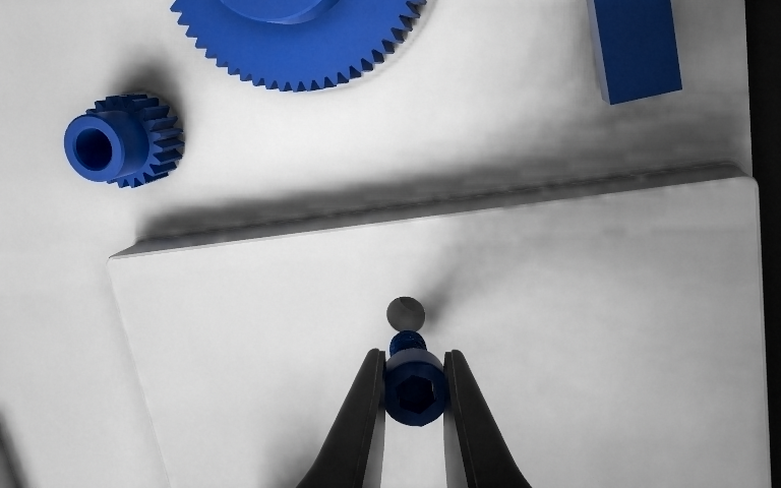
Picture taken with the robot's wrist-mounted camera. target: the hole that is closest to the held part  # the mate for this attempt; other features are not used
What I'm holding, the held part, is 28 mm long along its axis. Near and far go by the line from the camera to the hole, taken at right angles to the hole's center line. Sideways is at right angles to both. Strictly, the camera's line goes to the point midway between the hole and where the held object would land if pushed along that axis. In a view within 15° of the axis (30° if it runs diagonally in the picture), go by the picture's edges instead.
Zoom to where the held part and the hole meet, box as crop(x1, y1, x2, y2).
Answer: crop(290, 250, 450, 410)
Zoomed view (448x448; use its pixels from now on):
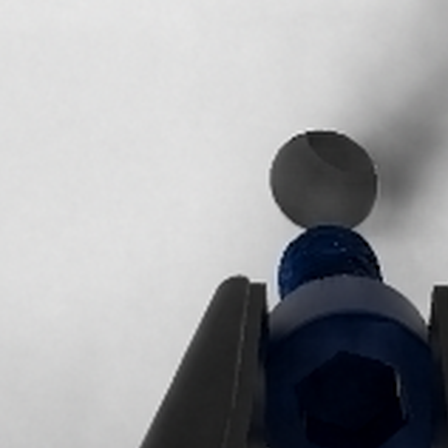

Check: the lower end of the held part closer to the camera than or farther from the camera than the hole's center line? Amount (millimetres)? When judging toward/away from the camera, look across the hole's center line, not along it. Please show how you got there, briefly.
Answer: Leading end at (328, 272), hole at (323, 183)
Gap along the axis ≈ 6.1 mm
Pushed straight in, it lands at (341, 241)
Its miss has a component of 44.9 px farther from the camera
Scale that way ≈ 10.98 px/mm
Offset = 44.9 / 10.98 = 4.1 mm
=> farther, 4.1 mm

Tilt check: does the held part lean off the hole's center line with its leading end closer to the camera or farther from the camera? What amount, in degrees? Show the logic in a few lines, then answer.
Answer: Leading end at (328, 272)
20 mm back along its center line: (343, 361)
If it were straight, that would be at (275, 391)
The difference has a component of 52.0 px closer to the camera
At about 12.67 px/mm, that's 52.0 / 12.67 = 4.1 mm
Its back end leans asin(4.1 / 20) = 12° that way, so its leading end points farther from the camera
=> farther, 12°

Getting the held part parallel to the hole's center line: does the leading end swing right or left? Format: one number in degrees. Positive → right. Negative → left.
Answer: 10

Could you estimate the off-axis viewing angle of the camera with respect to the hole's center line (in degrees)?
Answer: 24°

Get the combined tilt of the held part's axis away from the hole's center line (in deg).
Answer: 15°
